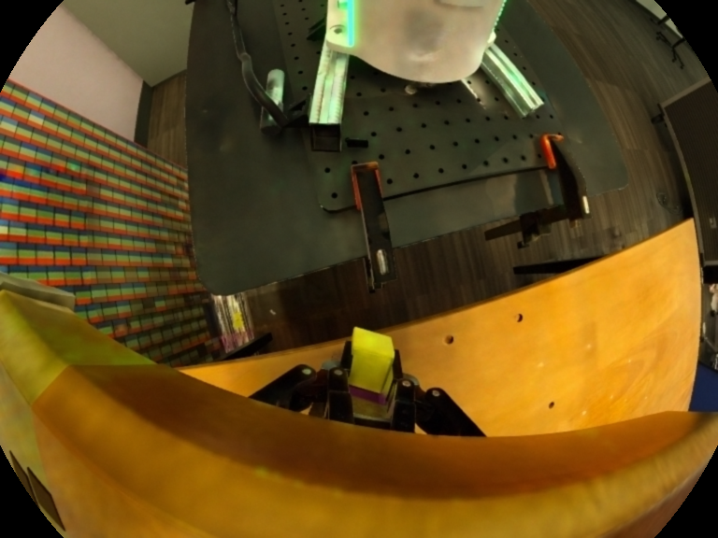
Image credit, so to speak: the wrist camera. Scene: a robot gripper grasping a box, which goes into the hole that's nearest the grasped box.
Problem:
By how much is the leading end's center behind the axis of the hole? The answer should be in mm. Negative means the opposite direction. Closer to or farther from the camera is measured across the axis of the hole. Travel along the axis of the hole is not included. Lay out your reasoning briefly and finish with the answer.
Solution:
Leading end at (363, 377), hole at (365, 386)
Gap along the axis ≈ 5.3 mm
Pushed straight in, it lands at (361, 381)
Its miss has a component of 3.0 px away from the viewer
Scale that way ≈ 0.84 px/mm
Offset = 3.0 / 0.84 = 3.6 mm
Final answer: 3.6

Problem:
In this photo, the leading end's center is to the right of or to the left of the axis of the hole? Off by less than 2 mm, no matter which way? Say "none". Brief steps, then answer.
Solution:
Leading end at (363, 377), hole at (365, 386)
Gap along the axis ≈ 5.3 mm
Pushed straight in, it lands at (361, 381)
Its miss has a component of 4.6 px to the left
Scale that way ≈ 1.29 px/mm
Offset = 4.6 / 1.29 = 3.6 mm
Final answer: Left
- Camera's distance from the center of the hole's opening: 21.8 cm
